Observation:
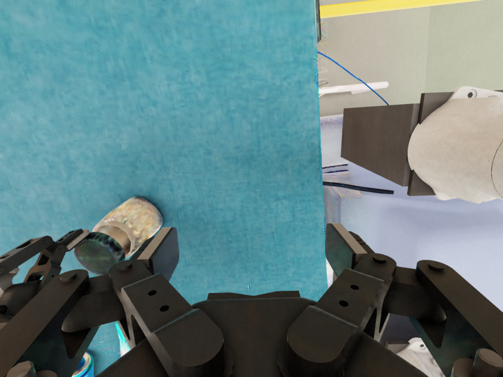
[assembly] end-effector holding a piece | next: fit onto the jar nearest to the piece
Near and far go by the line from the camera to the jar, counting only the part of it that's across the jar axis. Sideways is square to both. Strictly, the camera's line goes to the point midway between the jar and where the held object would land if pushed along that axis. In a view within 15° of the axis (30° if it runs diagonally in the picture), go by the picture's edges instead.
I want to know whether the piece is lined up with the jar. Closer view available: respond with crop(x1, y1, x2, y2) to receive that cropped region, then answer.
crop(60, 180, 170, 290)
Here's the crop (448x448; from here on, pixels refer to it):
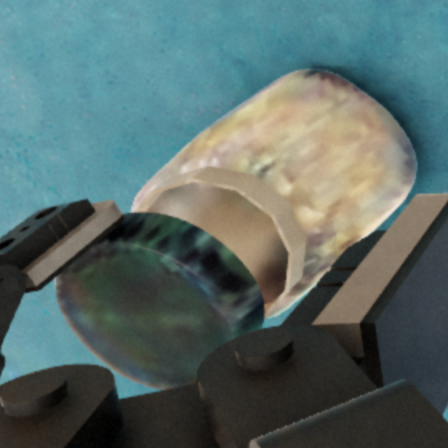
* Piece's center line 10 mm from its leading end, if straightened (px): (158,306)
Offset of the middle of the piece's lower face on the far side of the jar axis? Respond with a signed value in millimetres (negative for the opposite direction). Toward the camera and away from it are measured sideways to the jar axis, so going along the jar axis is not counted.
-0.7
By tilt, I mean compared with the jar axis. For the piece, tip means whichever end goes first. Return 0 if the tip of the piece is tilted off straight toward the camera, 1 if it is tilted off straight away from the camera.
0
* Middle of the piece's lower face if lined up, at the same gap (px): (171,289)
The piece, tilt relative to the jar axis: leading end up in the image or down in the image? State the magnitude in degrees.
Up, 1.8 degrees
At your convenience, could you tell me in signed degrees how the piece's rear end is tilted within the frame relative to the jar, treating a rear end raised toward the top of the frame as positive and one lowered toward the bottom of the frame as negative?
-1.8°
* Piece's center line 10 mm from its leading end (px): (155,310)
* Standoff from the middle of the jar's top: 24.0 mm
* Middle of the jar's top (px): (208,256)
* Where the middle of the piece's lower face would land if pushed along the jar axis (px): (212,257)
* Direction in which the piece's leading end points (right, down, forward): [0.17, -0.45, 0.88]
